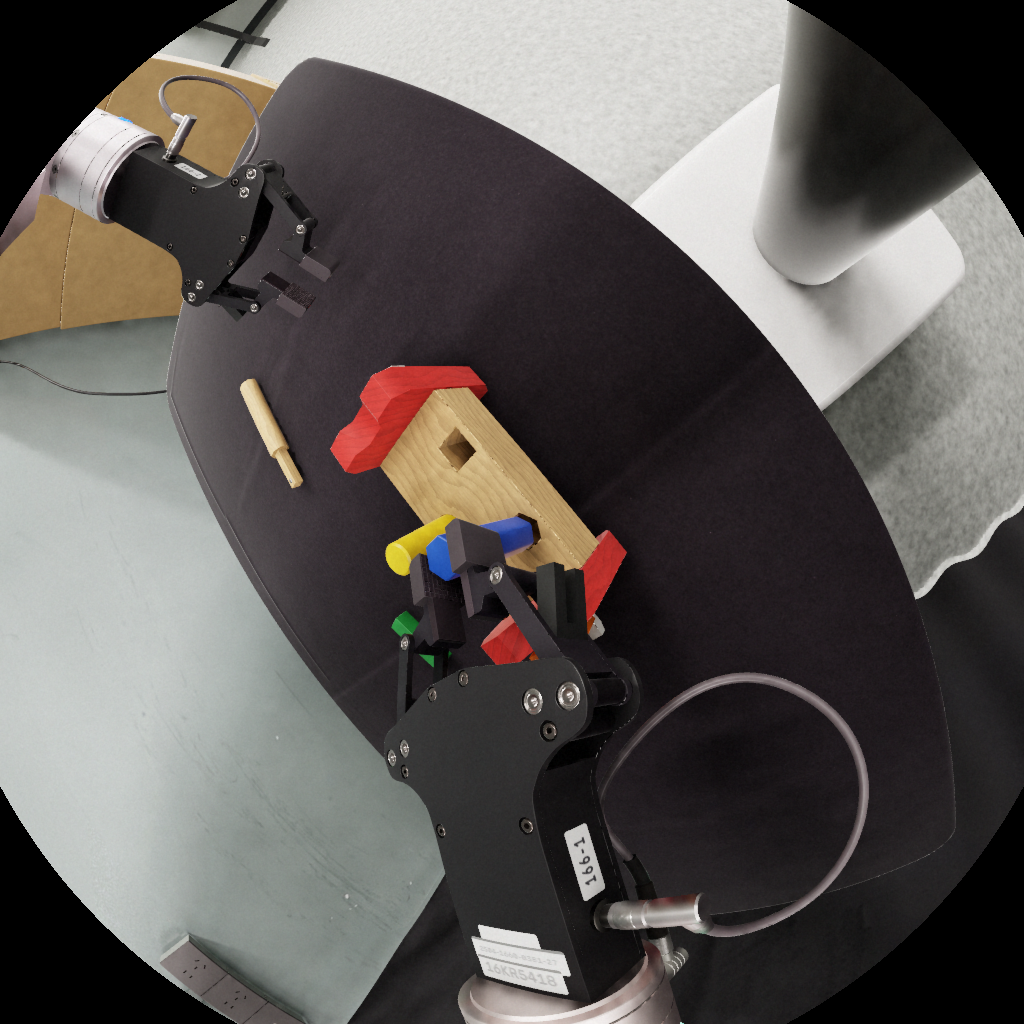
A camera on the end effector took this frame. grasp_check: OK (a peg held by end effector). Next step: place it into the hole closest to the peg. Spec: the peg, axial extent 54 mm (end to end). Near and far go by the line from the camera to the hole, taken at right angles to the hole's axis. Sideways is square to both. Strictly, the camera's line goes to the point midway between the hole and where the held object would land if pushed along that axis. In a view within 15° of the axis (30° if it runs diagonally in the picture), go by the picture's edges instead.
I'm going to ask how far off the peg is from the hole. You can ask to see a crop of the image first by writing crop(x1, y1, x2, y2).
crop(470, 490, 570, 590)
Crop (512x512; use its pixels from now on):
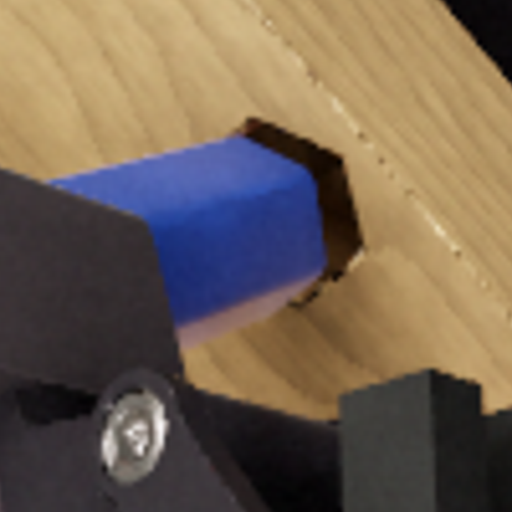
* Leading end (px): [252, 225]
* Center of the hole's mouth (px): [276, 212]
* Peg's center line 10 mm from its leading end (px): [193, 244]
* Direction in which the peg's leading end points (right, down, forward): [0.52, -0.11, 0.85]
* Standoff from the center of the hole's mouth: 2.2 mm
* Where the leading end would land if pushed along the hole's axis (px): [263, 217]
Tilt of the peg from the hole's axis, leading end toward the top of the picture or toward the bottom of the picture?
Down
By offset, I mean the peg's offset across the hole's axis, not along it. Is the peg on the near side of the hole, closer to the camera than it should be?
No
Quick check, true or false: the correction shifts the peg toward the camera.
True
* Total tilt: 11°
